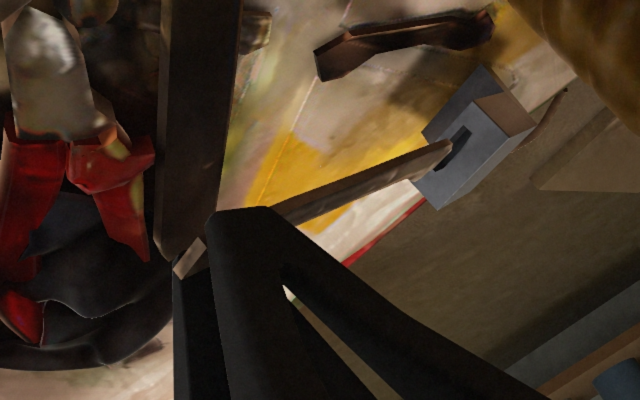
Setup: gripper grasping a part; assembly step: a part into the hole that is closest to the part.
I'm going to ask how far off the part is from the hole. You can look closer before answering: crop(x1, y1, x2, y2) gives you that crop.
crop(370, 70, 560, 260)
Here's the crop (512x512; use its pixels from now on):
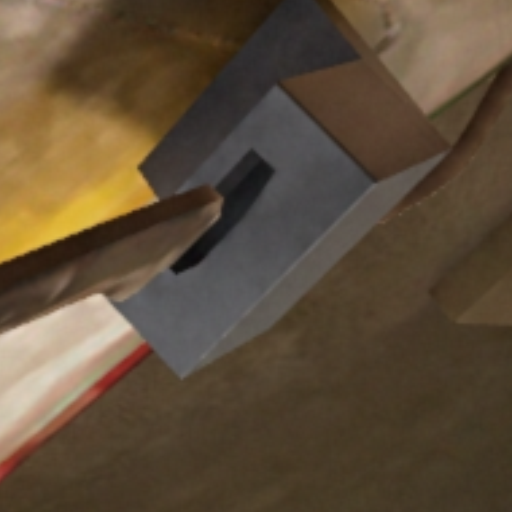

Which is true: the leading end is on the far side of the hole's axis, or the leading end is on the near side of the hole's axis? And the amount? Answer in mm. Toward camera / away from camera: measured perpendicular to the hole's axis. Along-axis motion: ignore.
Near side, 2.8 mm

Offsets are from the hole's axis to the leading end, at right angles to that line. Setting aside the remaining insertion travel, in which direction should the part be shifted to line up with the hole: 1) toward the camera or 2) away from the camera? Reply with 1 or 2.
2

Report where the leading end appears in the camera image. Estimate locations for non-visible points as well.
(194, 229)

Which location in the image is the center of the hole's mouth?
(216, 215)

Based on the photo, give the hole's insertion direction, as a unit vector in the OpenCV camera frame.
[0.53, -0.21, 0.82]

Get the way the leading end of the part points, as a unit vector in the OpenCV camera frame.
[0.53, -0.22, 0.82]

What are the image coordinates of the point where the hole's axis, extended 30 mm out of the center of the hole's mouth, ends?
(117, 255)

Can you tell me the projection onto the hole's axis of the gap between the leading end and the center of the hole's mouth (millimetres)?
14.2 mm

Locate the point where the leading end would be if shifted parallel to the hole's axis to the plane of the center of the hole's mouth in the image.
(237, 212)

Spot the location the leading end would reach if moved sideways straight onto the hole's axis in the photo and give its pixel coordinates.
(171, 233)
